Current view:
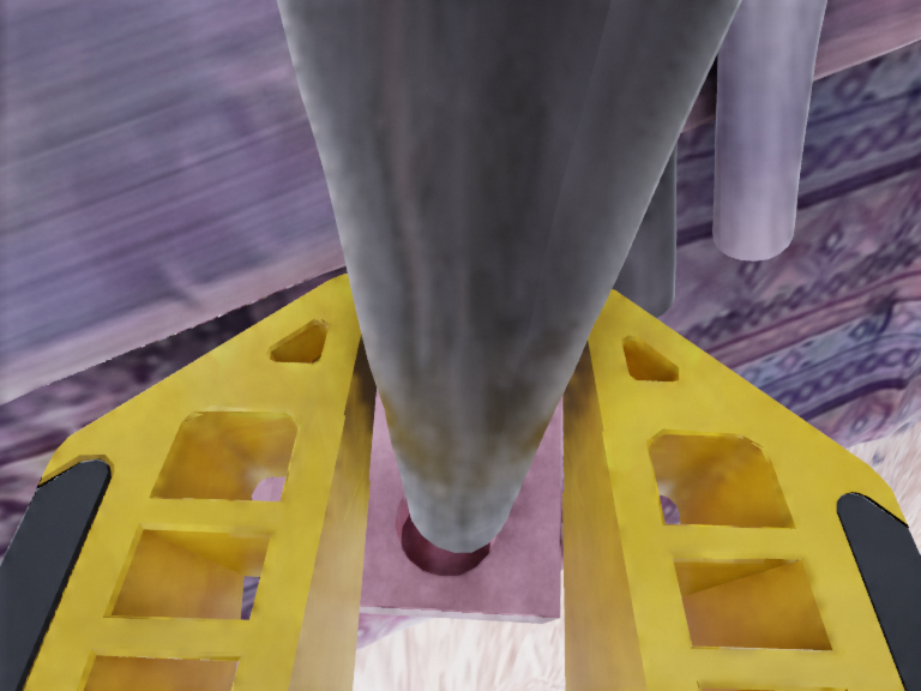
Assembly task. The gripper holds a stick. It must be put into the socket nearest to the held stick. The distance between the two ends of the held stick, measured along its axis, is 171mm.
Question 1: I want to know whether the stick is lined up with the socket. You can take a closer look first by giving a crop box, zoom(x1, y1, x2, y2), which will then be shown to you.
zoom(320, 400, 580, 660)
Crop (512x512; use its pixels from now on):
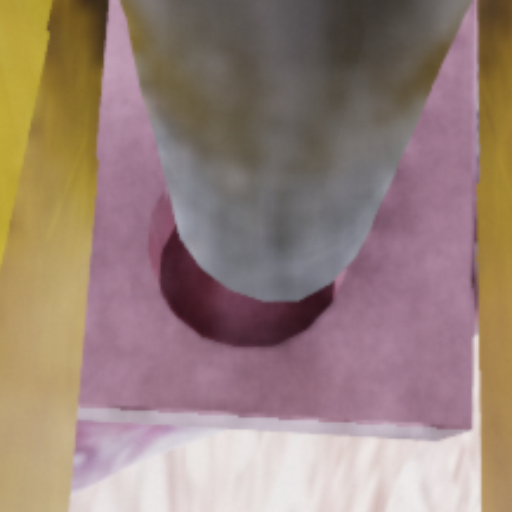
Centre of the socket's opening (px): (248, 243)
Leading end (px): (273, 199)
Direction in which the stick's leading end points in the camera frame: [-0.02, 0.35, 0.94]
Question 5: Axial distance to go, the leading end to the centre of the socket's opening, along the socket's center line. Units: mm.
Unclear from nearly end-on: probably 4 to 24 mm. A side view would help.
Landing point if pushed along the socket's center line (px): (271, 219)
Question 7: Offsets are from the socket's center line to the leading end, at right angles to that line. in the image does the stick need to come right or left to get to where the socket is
left
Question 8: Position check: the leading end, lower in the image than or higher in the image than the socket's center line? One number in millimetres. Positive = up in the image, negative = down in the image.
2.7
